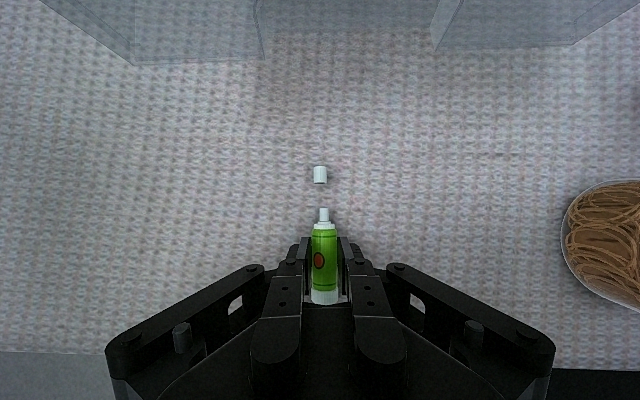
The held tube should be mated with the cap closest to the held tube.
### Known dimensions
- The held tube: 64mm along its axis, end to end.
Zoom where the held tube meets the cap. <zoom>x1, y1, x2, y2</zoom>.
<zoom>260, 170, 370, 280</zoom>
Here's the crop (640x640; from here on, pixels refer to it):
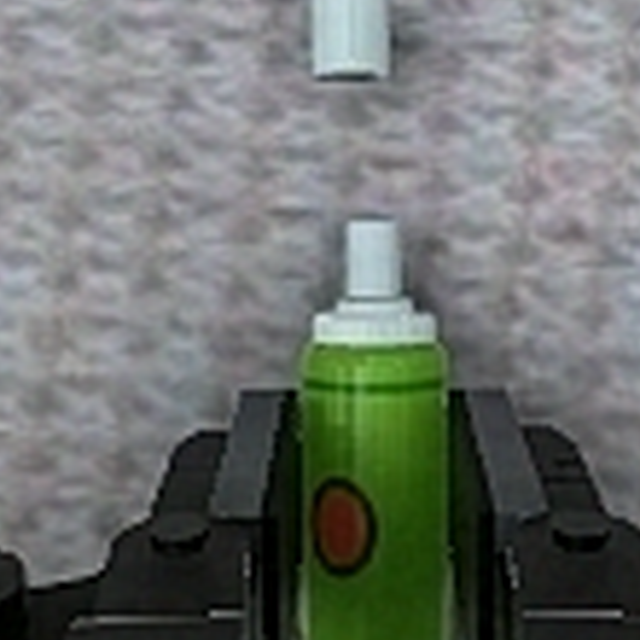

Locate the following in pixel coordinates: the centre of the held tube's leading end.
[372, 222]

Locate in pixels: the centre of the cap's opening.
[350, 76]

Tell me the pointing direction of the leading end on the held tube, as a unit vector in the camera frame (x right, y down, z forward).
[-0.01, -1.00, 0.04]

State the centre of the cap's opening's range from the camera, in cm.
15.8 cm

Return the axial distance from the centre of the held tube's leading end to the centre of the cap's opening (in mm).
17.7 mm

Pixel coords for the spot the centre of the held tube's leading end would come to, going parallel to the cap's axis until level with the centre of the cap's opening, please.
[371, 77]

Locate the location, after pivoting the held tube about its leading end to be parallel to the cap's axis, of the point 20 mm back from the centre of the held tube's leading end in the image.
[374, 387]

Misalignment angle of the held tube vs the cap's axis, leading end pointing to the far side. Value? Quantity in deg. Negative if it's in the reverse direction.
0

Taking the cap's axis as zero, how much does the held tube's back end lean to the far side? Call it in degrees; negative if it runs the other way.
0

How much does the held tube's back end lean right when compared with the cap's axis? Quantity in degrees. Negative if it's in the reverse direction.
0

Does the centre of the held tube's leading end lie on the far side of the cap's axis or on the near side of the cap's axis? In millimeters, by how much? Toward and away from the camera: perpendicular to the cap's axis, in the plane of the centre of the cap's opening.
Unclear from this view: probably between 4.0 mm to the near side and 22.0 mm to the far side. A closer look or another angle would help.
